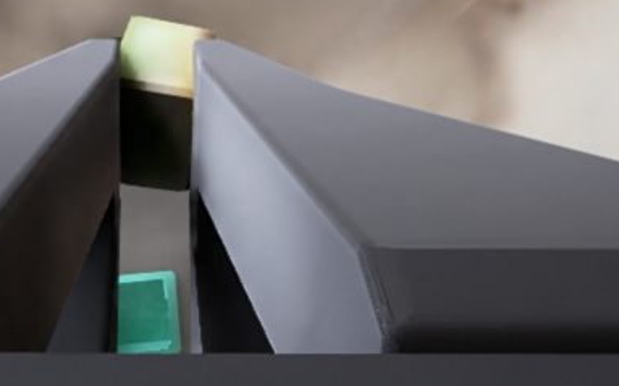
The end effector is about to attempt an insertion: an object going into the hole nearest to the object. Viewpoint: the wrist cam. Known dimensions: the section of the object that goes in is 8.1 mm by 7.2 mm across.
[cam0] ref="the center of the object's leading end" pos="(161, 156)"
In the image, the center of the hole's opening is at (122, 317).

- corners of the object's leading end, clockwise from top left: (135, 116), (207, 128), (189, 198), (115, 186)
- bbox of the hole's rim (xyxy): [77, 277, 171, 359]
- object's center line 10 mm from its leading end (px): (163, 75)
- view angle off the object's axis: 40.9°
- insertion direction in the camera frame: [0.09, 0.83, 0.56]
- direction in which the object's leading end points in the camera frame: [-0.02, 0.71, 0.70]
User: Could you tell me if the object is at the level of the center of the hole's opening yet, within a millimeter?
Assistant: no
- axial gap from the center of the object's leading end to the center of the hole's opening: 1.25 cm
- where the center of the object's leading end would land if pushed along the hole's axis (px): (175, 265)
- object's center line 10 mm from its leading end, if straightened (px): (150, 61)
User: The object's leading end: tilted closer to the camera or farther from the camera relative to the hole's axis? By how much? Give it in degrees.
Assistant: 11.2° farther
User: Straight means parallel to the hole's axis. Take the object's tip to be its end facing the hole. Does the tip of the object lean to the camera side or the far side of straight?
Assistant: It leans to the far side, by 11.2°.
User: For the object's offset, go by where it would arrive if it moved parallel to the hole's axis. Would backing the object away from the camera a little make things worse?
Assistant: Yes
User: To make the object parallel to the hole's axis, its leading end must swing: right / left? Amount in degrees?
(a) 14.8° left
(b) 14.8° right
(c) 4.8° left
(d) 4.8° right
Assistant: d
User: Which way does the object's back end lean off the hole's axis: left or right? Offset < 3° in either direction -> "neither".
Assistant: right
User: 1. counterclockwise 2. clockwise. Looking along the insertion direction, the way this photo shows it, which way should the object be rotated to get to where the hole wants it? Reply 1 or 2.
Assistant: 1
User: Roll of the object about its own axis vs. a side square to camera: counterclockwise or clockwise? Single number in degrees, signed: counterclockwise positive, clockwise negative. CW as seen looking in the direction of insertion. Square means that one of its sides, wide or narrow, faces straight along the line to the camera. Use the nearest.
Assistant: -11.1
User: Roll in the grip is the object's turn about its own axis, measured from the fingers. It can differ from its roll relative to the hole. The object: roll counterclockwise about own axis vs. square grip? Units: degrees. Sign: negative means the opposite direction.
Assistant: -11.7
